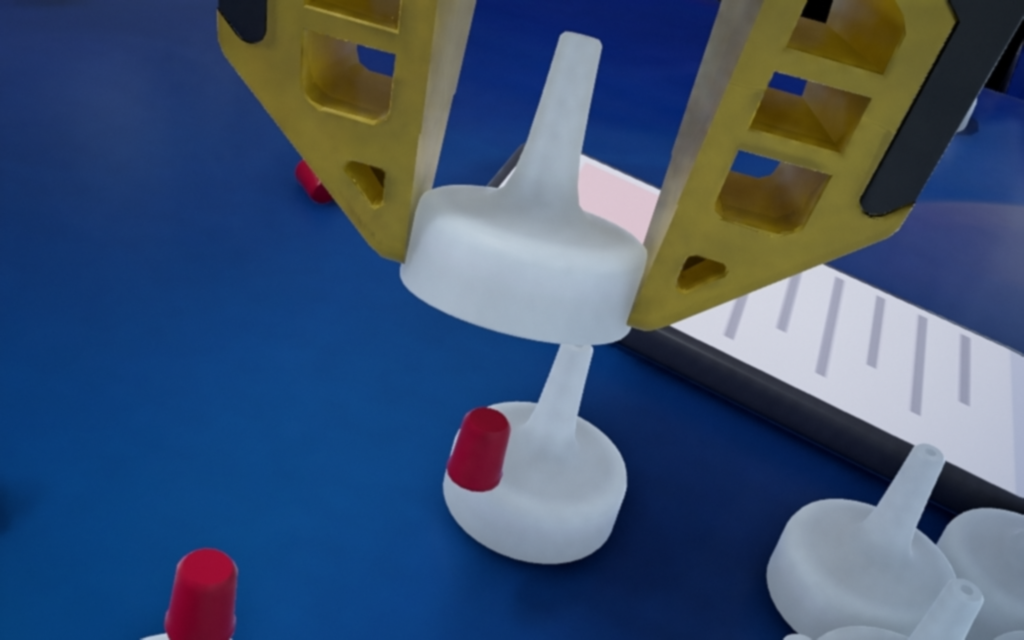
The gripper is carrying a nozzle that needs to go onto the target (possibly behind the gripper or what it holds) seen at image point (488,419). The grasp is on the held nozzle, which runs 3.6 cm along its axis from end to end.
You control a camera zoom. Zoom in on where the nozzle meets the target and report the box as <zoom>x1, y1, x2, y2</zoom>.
<zoom>280, 0, 740, 460</zoom>
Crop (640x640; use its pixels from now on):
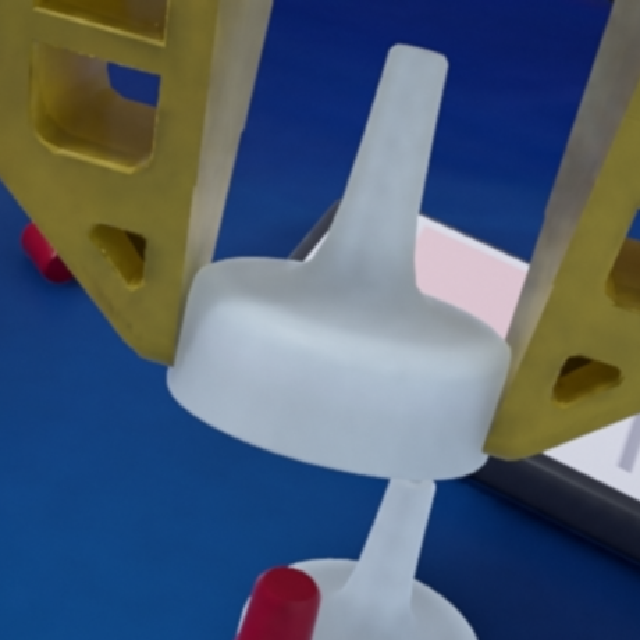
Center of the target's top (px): [290, 583]
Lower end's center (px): [327, 415]
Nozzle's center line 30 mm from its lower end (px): [404, 114]
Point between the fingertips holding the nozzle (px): [331, 395]
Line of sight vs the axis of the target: 53°
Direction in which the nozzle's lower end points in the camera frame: [-0.24, 0.92, 0.30]
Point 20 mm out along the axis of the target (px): [334, 428]
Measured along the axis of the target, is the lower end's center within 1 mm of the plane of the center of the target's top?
No
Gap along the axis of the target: 22 mm
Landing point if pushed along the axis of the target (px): [279, 590]
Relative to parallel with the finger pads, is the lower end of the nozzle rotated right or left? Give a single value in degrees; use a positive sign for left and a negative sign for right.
-1
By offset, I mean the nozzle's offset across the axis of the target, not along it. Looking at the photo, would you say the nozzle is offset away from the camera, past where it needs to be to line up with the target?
No
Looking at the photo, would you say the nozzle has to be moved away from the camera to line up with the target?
Yes
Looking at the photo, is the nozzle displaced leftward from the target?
Yes
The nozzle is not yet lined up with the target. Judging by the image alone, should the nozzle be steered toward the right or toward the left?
Toward the right
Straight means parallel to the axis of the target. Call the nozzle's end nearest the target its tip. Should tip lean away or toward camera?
away
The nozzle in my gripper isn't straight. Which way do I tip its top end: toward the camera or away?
Toward the camera.
